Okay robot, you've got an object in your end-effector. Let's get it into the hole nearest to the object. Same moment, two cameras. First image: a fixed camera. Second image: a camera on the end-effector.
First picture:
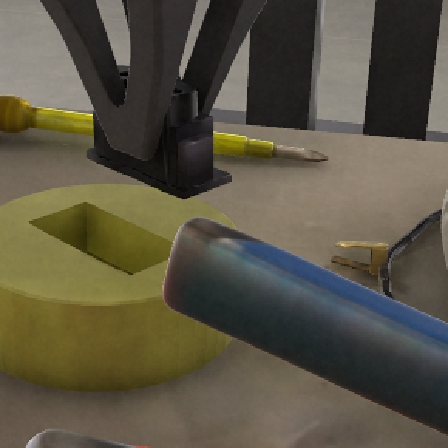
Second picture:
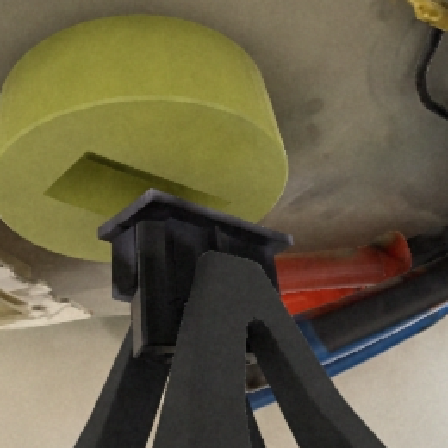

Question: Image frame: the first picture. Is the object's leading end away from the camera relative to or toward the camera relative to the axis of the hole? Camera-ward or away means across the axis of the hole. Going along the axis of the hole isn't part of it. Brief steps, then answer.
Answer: The first picture: leading end at (157, 170), hole at (106, 236)
The second picture: leading end at (199, 233), hole at (139, 200)
Let g be the gap along the axis, d the offset away from the first picture's camera, and s the offset to the right in the first picture
s ≈ 13.7 mm
In the first picture it looks 18.3 mm out along the axis: 0.9 g + 0.44 d - 0.01 s = 18.3
In the second picture it looks 8.2 mm out along the axis: 0.85 g - 0.52 d - 0.09 s = 8.2
Solving: g = 16.3 mm, d = 8.5 mm
Answer: away

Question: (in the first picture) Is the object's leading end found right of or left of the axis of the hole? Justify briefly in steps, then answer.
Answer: Leading end at (157, 170), hole at (106, 236)
Gap along the axis ≈ 16.3 mm
Pushed straight in, it lands at (156, 222)
Its miss has a component of 49.5 px right
Scale that way ≈ 3.6 px/mm
Offset = 49.5 / 3.6 = 13.8 mm
Answer: right
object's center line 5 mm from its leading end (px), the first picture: (157, 153)
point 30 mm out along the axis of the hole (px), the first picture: (106, 134)
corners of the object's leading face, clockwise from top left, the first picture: (84, 158), (134, 143), (232, 182), (182, 201)
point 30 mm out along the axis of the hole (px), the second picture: (149, 315)
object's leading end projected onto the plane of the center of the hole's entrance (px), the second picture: (190, 171)

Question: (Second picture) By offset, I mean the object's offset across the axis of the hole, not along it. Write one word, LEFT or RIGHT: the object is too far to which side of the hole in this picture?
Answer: RIGHT
